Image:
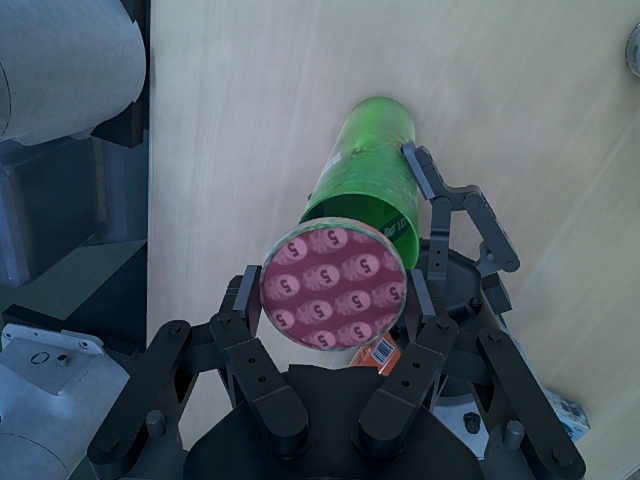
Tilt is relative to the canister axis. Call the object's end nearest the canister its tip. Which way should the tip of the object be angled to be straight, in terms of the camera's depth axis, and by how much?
Toward the camera, 8°

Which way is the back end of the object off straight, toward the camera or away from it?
Toward the camera, by 8°.

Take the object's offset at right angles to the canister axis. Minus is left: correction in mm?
7.0 mm

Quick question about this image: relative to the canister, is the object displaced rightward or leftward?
It's displaced leftward.

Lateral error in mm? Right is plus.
-7.0 mm

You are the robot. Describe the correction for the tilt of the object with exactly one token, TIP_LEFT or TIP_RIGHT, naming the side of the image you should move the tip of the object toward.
TIP_RIGHT

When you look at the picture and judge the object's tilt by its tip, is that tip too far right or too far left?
The tip is too far left.

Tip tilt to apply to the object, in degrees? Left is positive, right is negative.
-8°

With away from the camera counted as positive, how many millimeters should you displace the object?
-6.9 mm

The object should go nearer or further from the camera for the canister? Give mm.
Nearer, 6.9 mm.

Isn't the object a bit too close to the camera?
No
